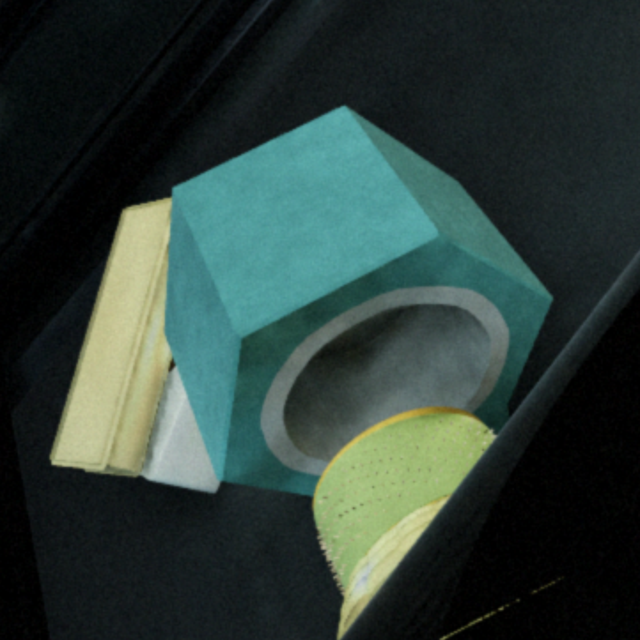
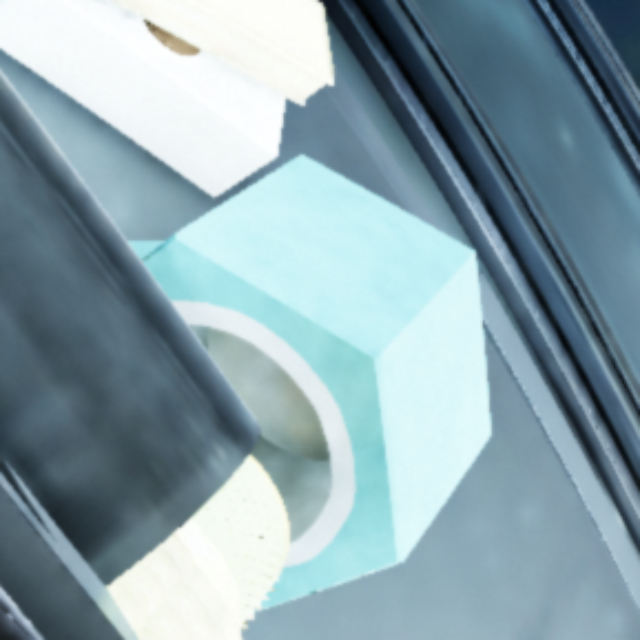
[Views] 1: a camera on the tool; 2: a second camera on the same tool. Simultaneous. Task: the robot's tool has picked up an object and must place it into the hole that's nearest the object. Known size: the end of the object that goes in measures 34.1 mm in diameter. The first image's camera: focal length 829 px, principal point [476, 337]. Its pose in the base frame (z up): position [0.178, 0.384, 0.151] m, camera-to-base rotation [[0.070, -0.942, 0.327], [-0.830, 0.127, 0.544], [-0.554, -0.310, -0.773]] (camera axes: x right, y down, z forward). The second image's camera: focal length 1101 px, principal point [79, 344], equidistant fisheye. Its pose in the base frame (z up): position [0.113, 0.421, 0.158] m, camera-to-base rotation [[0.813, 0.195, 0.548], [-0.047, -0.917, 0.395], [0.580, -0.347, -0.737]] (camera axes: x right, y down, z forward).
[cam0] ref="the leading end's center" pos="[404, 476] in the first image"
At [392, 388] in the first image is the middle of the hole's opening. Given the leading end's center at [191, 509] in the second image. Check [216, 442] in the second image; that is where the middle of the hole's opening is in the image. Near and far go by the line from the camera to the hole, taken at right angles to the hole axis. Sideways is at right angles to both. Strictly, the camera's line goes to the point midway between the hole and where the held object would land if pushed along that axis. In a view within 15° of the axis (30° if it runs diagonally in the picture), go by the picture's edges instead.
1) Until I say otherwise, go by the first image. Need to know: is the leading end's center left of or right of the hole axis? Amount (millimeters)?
5 mm left

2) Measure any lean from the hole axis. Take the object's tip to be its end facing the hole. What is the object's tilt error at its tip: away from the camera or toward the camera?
The tip is off by 5° away from the camera.

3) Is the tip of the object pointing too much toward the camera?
No

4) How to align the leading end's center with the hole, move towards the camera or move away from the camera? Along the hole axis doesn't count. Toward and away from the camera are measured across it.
away
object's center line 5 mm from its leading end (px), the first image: [419, 504]
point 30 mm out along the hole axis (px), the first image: [481, 542]
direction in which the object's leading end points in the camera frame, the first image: [-0.44, -0.61, 0.66]
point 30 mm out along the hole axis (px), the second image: [80, 564]
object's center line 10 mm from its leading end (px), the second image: [147, 558]
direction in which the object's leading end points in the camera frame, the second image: [0.54, -0.42, 0.73]
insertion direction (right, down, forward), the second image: [0.61, -0.42, 0.68]
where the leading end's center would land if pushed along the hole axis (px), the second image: [283, 420]
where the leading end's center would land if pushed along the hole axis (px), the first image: [342, 362]
